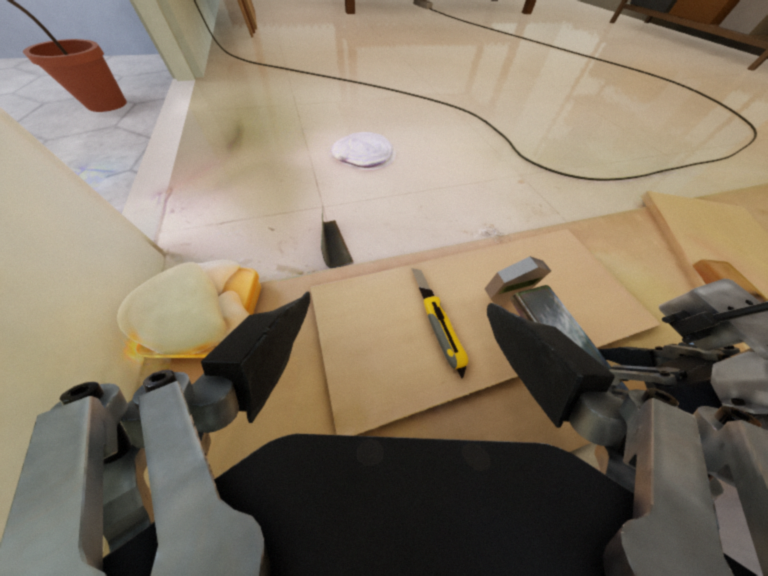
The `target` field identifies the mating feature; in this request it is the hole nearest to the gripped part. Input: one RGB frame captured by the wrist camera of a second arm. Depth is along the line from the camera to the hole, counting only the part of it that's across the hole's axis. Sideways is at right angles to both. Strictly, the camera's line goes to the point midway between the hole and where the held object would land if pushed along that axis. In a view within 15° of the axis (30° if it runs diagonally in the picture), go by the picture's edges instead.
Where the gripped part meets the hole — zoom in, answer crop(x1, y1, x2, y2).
crop(490, 250, 590, 350)
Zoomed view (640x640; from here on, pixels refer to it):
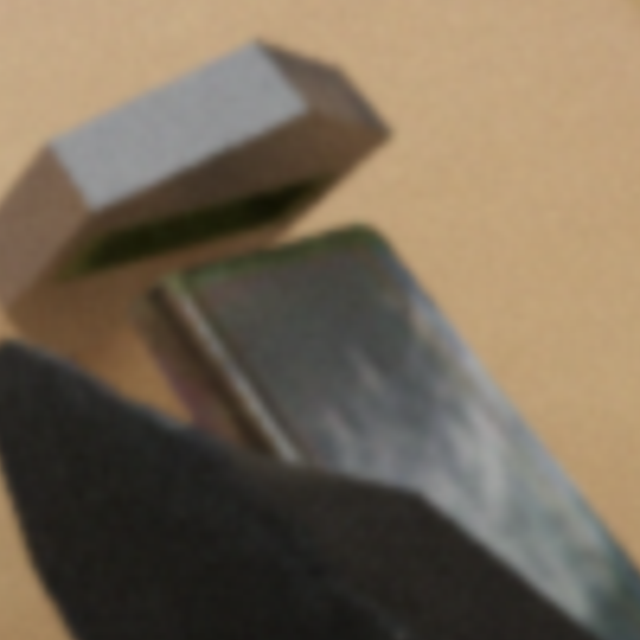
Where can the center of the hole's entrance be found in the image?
(193, 228)
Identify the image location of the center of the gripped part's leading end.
(244, 264)
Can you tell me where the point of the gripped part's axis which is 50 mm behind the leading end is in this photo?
(379, 455)
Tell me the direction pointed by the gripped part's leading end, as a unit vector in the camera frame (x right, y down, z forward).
[-0.30, -0.83, 0.48]
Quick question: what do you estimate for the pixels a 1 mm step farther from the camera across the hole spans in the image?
1.2
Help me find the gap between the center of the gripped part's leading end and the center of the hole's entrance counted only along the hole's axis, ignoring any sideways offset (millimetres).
15 mm
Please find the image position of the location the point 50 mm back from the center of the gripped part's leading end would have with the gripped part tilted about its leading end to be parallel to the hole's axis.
(380, 453)
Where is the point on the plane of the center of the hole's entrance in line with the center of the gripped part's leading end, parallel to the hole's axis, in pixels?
(208, 213)
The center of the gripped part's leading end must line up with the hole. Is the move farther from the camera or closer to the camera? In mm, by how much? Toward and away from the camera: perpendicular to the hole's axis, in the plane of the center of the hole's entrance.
Can't tell exactly from this view: somewhere between 0 mm and 22 mm farther. A closer look or another angle would help.
